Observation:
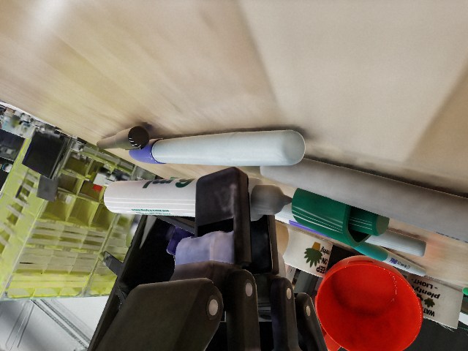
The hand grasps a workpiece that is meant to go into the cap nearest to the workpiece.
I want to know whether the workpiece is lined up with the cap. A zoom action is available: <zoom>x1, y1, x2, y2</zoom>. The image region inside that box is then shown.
<zoom>250, 160, 360, 270</zoom>
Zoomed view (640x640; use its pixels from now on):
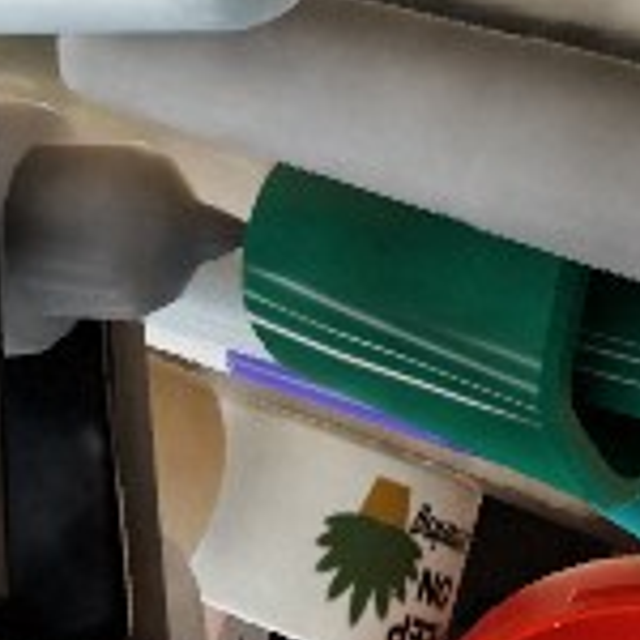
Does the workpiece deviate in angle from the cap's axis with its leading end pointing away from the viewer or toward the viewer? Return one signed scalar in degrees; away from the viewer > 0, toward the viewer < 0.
16
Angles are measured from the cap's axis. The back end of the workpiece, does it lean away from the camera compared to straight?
No
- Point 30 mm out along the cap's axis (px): [5, 177]
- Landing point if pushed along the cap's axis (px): [328, 250]
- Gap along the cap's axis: 6 mm
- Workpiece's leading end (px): [253, 234]
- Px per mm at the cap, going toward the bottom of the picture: 16.4
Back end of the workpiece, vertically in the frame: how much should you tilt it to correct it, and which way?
11°, up
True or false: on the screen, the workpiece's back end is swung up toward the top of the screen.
False
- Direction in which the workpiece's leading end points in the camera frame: [0.82, -0.03, -0.57]
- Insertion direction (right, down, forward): [0.61, 0.11, -0.78]
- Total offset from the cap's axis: 0 mm
